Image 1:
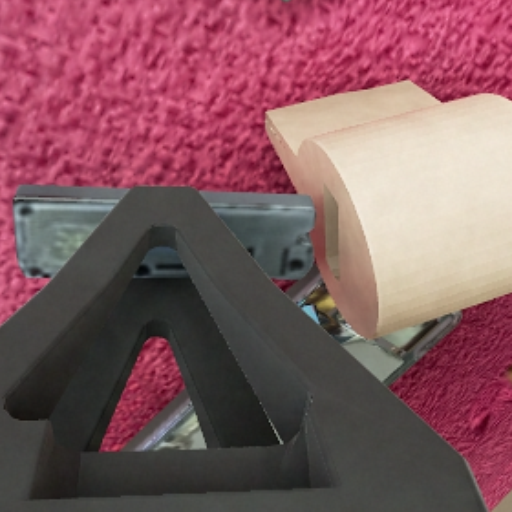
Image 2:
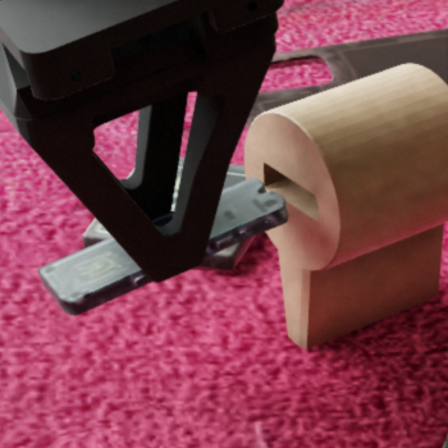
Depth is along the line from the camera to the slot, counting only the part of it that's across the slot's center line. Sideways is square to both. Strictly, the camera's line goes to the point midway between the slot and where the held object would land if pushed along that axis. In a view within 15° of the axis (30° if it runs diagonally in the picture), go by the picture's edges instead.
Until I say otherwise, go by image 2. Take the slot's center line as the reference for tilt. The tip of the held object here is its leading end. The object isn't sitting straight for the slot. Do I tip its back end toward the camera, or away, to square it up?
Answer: Toward
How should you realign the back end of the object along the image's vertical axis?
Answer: Tilt it up
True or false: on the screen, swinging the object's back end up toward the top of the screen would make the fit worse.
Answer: False
